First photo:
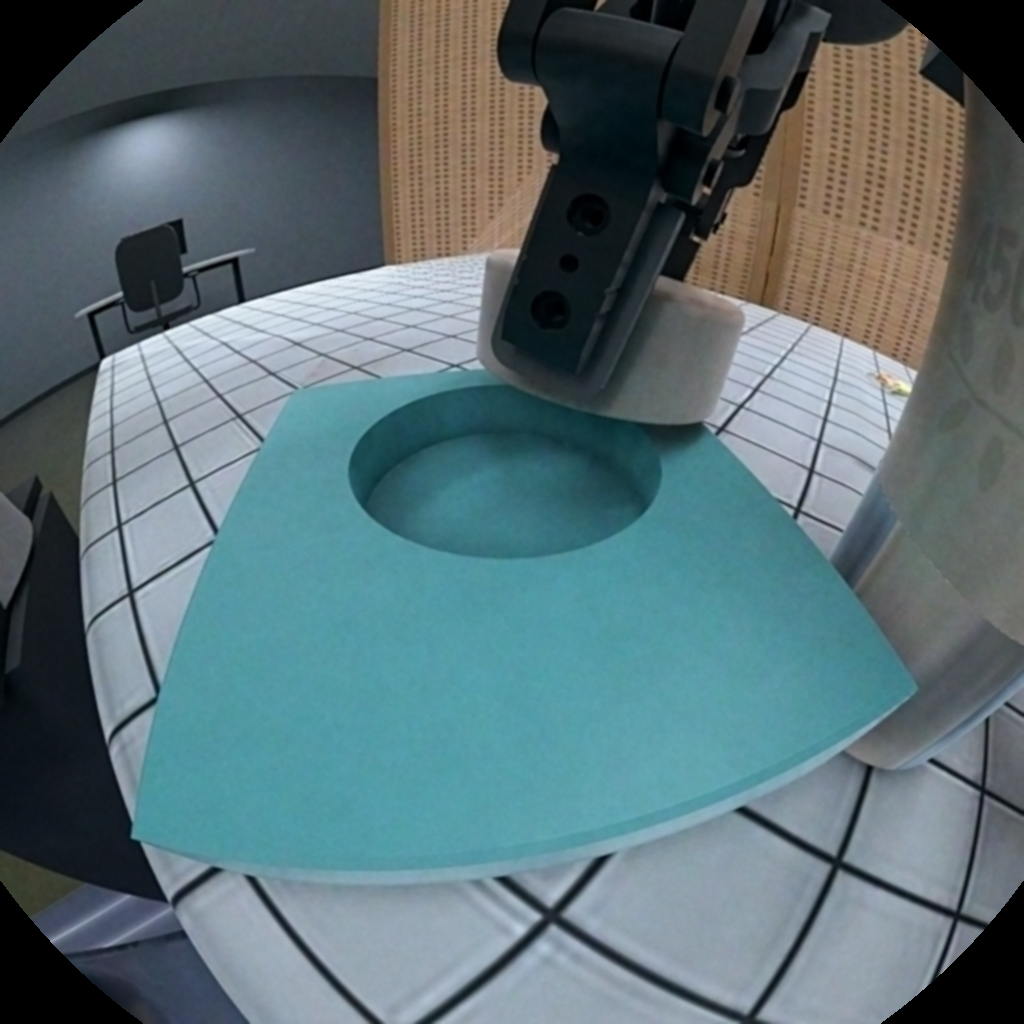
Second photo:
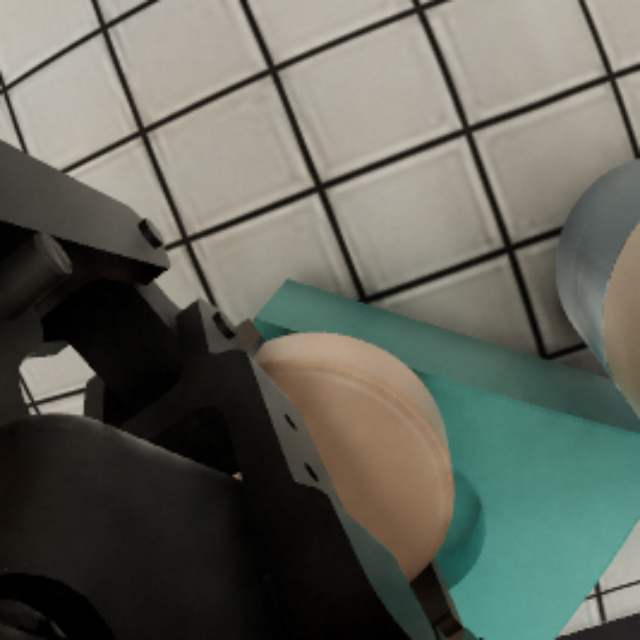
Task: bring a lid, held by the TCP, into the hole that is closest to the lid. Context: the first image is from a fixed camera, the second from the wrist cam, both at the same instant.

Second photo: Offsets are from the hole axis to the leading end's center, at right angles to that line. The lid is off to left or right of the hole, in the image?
Left

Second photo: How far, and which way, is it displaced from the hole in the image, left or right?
17.5 mm left

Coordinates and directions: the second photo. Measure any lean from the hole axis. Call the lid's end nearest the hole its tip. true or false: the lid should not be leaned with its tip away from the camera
true

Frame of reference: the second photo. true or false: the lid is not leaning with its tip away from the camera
false

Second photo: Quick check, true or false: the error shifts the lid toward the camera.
True

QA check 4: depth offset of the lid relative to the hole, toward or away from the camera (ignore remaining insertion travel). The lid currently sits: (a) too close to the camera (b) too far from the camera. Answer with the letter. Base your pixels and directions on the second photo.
a
